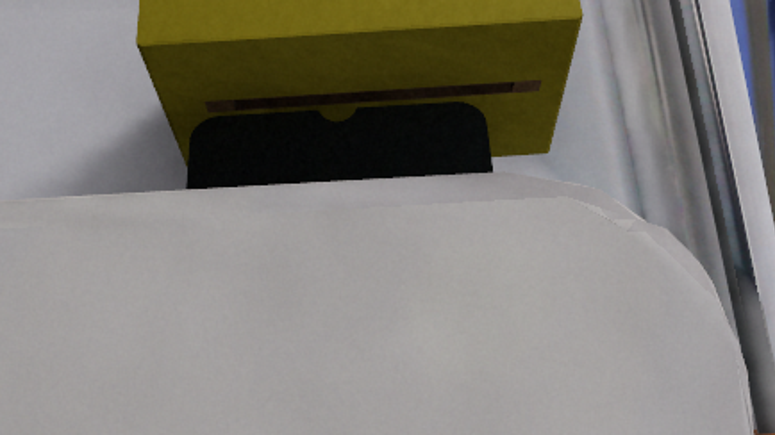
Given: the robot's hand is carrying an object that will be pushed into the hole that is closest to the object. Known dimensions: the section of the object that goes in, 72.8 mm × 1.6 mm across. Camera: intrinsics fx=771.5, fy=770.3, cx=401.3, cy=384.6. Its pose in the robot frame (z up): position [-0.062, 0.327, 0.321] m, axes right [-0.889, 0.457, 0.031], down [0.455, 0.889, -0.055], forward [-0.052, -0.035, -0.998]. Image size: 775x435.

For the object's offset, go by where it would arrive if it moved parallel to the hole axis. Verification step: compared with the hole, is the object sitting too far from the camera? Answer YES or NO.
NO
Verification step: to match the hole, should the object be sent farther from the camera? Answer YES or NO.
YES
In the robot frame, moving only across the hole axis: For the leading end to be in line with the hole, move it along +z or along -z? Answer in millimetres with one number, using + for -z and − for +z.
8
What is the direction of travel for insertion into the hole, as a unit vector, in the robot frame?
[-0.37, -0.86, -0.34]
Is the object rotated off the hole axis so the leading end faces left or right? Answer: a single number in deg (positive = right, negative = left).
1
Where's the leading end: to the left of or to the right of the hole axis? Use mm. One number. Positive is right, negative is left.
-10
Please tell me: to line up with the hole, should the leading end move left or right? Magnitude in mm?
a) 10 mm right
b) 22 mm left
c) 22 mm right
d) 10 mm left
a
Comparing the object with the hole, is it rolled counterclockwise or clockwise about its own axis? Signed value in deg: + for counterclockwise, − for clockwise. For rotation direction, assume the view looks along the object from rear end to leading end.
1
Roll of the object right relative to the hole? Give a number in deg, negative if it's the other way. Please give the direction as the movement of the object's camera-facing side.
-1
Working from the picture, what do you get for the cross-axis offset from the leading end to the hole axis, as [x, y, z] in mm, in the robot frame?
[-7.6, 6.6, -8.4]
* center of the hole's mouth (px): (374, 96)
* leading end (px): (337, 111)
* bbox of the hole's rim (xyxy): [232, 82, 513, 109]
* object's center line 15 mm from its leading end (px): (339, 158)
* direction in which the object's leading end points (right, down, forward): [-0.06, -0.91, 0.41]
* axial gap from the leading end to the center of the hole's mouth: 13 mm
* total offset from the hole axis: 13 mm
